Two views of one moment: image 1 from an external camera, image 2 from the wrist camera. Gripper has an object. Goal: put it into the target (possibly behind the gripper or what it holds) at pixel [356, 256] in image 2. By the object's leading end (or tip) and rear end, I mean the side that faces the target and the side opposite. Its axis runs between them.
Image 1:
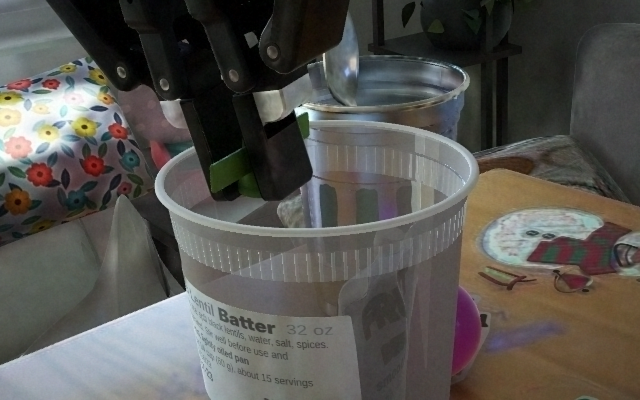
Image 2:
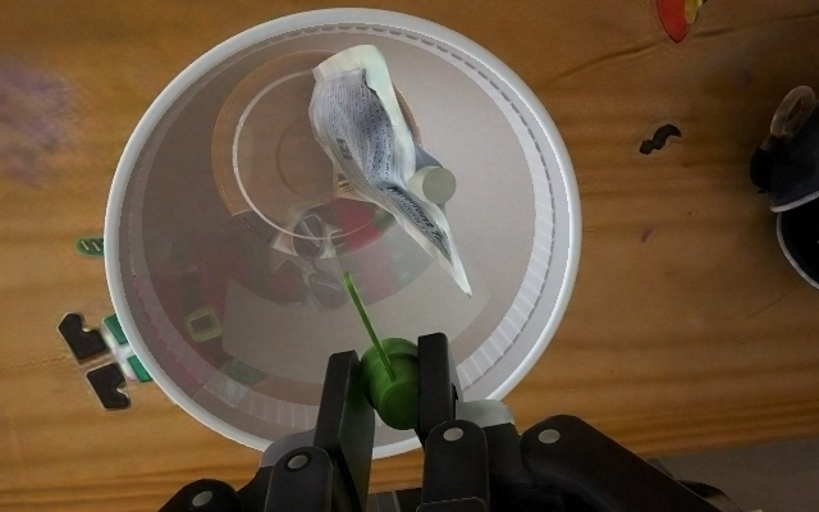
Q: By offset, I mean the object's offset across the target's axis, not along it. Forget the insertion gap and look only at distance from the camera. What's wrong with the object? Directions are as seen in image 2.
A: Too far from the camera.
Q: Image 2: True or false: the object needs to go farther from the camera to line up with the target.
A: False
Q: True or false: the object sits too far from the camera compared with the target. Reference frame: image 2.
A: True
